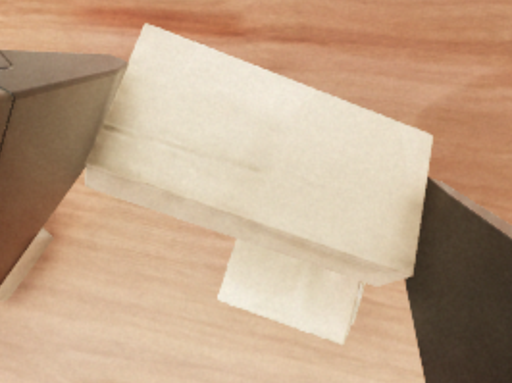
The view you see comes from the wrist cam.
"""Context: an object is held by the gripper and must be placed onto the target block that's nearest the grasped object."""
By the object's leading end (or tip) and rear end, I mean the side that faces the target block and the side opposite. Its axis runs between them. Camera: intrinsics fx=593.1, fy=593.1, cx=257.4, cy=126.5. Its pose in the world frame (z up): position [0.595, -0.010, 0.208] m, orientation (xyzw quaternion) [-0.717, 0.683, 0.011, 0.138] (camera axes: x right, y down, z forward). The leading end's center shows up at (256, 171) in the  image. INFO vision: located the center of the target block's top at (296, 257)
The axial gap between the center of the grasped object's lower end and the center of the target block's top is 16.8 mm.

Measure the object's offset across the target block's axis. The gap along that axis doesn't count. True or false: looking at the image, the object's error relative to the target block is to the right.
False
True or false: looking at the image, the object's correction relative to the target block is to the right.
True
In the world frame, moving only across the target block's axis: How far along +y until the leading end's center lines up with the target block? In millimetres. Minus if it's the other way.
-6.9
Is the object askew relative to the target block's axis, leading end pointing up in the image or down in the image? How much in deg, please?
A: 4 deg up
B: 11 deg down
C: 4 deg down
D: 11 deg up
B
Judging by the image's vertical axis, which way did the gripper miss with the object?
Up
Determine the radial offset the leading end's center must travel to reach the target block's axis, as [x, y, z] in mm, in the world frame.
[-17.1, -6.9, 0.0]
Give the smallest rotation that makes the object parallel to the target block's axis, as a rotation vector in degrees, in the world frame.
[-27, -13, 0]
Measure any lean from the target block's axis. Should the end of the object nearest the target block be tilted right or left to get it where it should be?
right
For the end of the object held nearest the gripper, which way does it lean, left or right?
right
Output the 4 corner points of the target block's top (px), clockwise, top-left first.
(251, 175), (381, 211), (345, 347), (214, 302)
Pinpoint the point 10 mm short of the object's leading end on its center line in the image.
(270, 155)
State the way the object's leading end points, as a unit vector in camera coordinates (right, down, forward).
[-0.28, 0.36, 0.89]
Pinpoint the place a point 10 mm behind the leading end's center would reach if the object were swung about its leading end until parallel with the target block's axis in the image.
(244, 165)
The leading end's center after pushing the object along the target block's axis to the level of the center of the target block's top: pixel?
(271, 179)
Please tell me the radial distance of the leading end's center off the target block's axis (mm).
18.4 mm
